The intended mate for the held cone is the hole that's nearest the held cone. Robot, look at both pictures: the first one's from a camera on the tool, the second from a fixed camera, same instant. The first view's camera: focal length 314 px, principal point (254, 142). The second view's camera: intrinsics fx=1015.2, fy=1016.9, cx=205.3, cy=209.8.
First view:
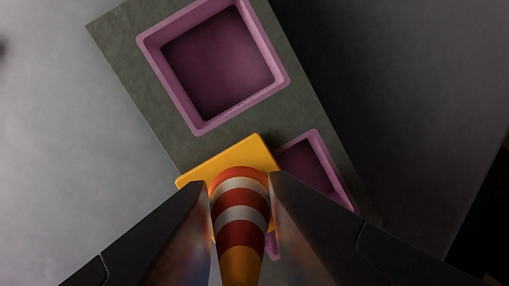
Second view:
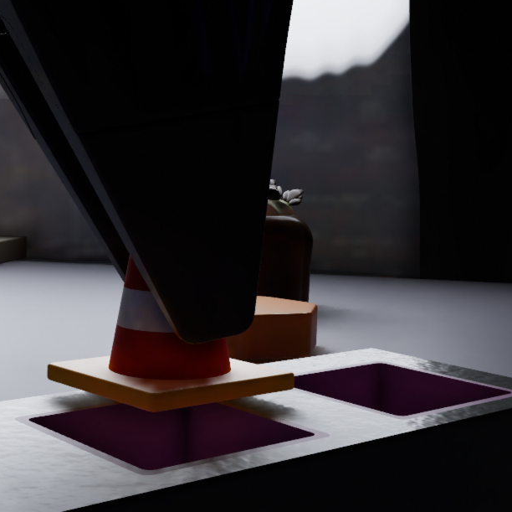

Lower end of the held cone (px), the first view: (240, 194)
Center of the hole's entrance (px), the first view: (293, 197)
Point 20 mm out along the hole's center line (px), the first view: (307, 226)
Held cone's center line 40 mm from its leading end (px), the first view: (240, 276)
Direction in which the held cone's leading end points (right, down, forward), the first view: [-0.04, -0.19, 0.98]
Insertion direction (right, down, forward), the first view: [-0.06, -0.19, 0.98]
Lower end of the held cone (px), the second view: (169, 384)
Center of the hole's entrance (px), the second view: (169, 426)
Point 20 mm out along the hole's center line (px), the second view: (173, 284)
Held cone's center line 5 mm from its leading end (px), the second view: (170, 352)
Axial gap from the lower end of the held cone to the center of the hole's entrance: 2.3 mm
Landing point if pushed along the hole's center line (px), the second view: (169, 399)
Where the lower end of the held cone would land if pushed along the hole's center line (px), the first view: (240, 191)
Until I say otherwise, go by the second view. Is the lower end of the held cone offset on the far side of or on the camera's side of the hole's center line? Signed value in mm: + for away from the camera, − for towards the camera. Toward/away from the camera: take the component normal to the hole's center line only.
+16.4
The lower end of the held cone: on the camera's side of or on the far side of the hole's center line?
Far side
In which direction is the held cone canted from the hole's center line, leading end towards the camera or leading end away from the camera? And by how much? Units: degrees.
Towards, 1°
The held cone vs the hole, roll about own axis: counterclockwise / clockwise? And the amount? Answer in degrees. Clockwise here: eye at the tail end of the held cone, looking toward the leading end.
Counterclockwise, 1°
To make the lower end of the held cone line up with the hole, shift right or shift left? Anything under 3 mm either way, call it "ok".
ok
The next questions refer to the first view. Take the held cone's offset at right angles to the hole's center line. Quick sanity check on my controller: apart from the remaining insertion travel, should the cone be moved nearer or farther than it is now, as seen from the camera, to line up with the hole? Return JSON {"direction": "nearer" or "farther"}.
{"direction": "farther"}
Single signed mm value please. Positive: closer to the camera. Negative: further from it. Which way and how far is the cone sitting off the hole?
6.3
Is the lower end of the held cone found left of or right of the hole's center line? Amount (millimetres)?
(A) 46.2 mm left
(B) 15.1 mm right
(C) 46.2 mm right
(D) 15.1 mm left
D
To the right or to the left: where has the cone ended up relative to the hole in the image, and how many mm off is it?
To the left, 15.1 mm
